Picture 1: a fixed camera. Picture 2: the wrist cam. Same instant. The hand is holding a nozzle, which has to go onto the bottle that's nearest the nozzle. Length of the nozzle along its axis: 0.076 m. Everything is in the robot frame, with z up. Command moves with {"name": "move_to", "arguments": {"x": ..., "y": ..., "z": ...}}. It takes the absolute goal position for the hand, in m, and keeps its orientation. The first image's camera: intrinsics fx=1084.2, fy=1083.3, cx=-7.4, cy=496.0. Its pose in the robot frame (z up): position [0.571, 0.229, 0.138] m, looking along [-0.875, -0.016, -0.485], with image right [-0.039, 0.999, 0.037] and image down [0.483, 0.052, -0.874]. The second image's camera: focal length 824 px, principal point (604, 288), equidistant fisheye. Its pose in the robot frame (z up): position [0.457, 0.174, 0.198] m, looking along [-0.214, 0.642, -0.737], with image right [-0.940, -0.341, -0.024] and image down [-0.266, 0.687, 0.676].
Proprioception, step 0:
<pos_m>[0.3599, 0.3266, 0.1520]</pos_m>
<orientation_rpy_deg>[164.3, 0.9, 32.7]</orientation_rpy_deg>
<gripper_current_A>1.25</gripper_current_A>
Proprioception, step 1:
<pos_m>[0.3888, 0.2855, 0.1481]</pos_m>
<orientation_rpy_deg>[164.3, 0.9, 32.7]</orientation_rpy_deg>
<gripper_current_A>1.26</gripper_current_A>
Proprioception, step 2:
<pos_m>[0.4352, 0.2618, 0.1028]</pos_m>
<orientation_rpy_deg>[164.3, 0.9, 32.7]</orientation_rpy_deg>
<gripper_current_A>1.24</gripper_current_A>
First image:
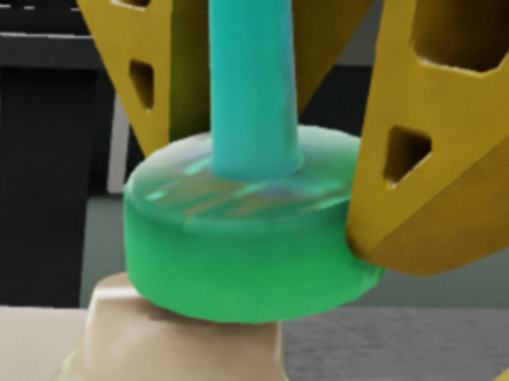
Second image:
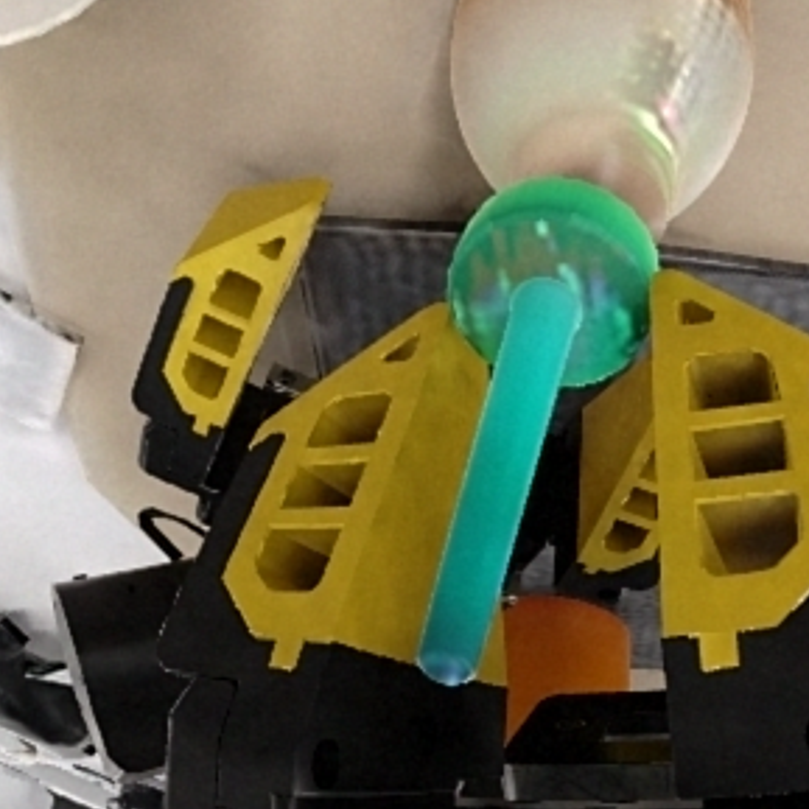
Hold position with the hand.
{"name": "move_to", "arguments": {"x": 0.4352, "y": 0.2618, "z": 0.1028}}
